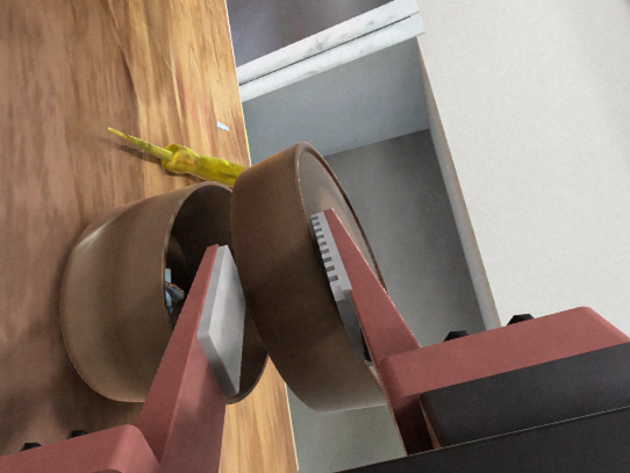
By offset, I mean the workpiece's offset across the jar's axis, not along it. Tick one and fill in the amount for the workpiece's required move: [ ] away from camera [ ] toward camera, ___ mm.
Away from camera, 6.1 mm
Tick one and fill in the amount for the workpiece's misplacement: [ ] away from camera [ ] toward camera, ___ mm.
Toward camera, 6.1 mm
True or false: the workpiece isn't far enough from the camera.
True
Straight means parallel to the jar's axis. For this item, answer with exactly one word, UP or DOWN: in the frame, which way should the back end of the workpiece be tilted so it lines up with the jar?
DOWN
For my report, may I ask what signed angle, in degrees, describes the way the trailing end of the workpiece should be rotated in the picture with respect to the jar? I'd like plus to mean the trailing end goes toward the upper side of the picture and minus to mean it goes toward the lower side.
-10°
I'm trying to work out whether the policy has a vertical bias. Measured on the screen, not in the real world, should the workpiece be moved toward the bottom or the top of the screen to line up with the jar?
Top
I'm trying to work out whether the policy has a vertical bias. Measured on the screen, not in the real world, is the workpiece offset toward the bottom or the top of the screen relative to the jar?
Bottom
